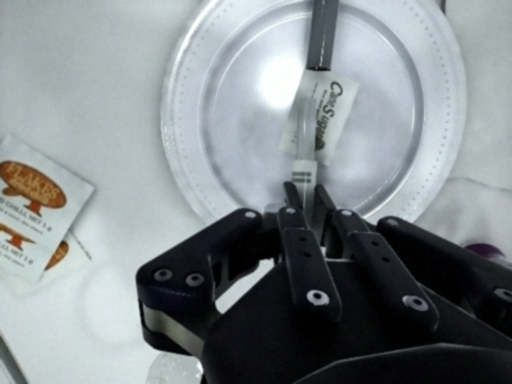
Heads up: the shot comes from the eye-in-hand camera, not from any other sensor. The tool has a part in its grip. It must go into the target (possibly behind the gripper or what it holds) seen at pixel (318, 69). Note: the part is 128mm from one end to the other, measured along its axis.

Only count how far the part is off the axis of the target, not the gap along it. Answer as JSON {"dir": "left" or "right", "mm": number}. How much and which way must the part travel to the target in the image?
{"dir": "right", "mm": 3.9}
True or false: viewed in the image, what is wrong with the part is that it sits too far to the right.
False
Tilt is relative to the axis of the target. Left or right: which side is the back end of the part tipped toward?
Right
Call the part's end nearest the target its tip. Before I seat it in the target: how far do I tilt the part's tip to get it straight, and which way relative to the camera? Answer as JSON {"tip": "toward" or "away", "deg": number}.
{"tip": "toward", "deg": 15}
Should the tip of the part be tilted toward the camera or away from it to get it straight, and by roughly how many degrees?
Toward the camera, 15°
